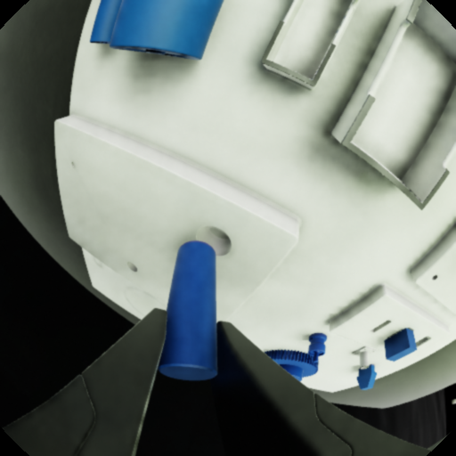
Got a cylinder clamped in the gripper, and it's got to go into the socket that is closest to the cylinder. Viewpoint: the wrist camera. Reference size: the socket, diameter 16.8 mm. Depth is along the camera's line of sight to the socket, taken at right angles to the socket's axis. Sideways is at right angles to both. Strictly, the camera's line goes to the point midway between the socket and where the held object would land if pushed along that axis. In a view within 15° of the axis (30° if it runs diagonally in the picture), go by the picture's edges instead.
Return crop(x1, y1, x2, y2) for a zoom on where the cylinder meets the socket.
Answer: crop(40, 160, 300, 420)
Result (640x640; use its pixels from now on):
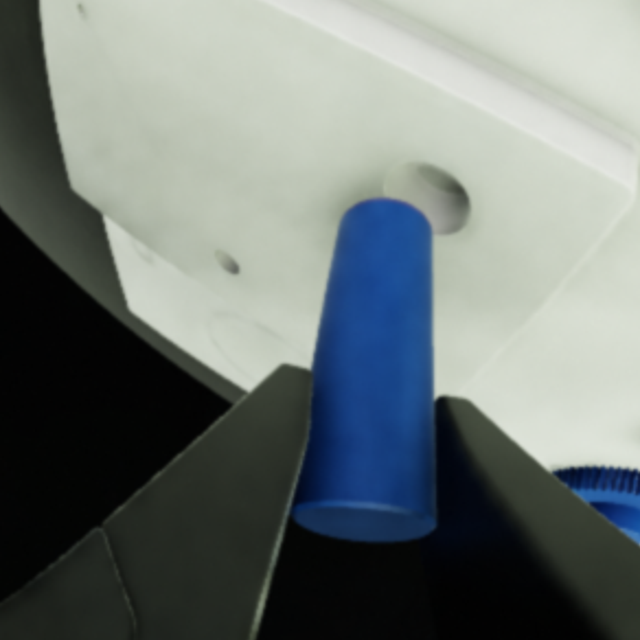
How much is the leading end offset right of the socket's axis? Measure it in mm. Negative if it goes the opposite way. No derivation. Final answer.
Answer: -3.2
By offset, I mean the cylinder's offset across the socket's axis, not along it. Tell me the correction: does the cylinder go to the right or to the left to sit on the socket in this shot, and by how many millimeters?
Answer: To the right, 3.2 millimeters
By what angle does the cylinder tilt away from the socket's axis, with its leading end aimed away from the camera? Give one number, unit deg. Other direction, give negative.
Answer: +10
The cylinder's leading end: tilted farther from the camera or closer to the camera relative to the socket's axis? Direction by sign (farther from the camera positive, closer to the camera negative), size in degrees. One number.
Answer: +10
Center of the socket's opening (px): x=426, y=201
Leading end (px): x=385, y=233
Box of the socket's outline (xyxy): [384, 163, 469, 235]
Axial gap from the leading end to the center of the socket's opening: 11.3 mm
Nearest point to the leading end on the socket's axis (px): x=403, y=241
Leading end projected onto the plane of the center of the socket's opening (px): x=410, y=194
